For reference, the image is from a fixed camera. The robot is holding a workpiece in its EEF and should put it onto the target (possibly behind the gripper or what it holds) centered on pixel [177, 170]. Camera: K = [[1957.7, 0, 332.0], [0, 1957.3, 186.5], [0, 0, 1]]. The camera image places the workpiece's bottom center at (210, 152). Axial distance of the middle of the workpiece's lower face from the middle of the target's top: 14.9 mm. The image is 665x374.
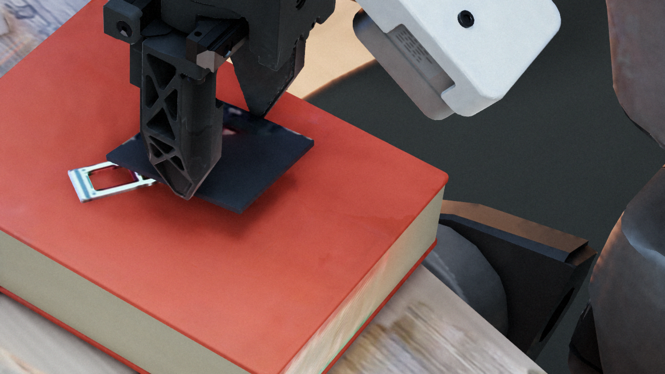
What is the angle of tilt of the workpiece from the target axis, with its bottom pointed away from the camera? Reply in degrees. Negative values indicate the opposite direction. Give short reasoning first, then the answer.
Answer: Bottom at (210, 152)
10 mm back along its center line: (208, 131)
If it were straight, that would be at (211, 132)
The difference has a component of 1.3 px further from the camera
At about 2.06 px/mm, that's 1.3 / 2.06 = 0.6 mm
Its tail end leans asin(0.6 / 10) = 3° that way, so its bottom points nearer to the camera
Answer: -3
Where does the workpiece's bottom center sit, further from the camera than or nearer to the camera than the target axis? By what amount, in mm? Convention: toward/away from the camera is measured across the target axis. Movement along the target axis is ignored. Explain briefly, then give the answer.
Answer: Bottom at (210, 152), target at (177, 170)
Gap along the axis ≈ 14.9 mm
Pushed straight on, it lands at (209, 180)
Its miss has a component of 8.9 px nearer to the camera
Scale that way ≈ 2.04 px/mm
Offset = 8.9 / 2.04 = 4.4 mm
Answer: 4.4 mm nearer
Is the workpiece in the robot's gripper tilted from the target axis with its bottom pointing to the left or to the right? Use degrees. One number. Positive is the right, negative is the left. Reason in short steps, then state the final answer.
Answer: Bottom at (210, 152)
10 mm back along its center line: (208, 131)
If it were straight, that would be at (211, 132)
The difference has a component of 2.8 px to the left
At about 2.86 px/mm, that's 2.8 / 2.86 = 1.0 mm
Its tail end leans asin(1.0 / 10) = 6° that way, so its bottom points to the right
Answer: 6
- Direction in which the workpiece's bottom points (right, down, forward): [0.02, 0.72, 0.70]
